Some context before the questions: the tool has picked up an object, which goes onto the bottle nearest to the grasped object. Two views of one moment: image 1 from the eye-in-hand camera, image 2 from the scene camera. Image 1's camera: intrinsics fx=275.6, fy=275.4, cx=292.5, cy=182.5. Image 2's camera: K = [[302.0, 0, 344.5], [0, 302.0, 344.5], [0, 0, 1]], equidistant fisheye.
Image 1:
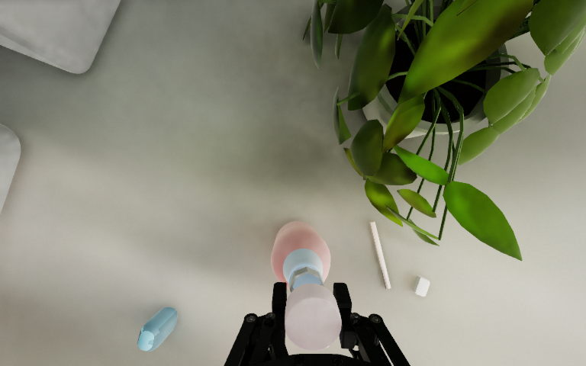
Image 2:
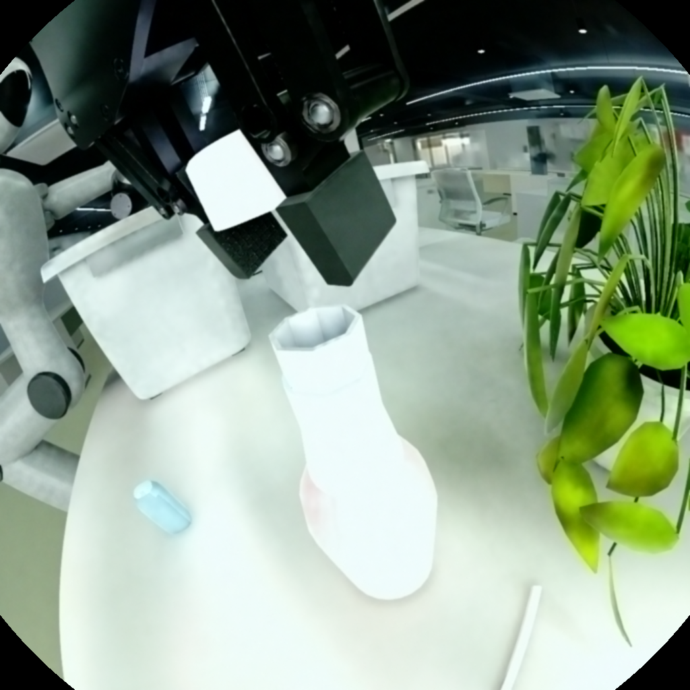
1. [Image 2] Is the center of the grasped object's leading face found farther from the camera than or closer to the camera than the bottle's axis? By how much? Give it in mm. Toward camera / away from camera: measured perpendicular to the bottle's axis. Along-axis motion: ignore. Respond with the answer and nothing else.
0 mm
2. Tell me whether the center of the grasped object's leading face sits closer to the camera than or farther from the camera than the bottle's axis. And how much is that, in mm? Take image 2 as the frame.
0 mm
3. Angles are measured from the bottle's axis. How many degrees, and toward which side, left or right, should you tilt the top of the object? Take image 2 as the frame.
7 degrees, right
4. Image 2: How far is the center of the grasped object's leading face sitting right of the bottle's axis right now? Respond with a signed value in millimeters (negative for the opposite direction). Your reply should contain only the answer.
0
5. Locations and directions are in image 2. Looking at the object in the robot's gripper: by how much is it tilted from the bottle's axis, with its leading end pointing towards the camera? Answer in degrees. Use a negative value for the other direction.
-4
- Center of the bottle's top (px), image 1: (307, 289)
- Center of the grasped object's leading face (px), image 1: (311, 308)
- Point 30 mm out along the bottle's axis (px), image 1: (311, 305)
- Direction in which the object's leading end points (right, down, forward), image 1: [0.00, -0.09, 1.00]
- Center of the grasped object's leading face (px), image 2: (276, 200)
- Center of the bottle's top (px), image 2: (313, 325)
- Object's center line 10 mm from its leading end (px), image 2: (259, 160)
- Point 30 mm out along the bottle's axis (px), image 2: (281, 209)
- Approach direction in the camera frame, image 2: [0.20, 0.83, 0.52]
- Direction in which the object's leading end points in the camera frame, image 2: [0.31, 0.75, 0.58]
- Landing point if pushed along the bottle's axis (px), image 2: (312, 325)
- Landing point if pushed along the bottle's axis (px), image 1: (307, 289)
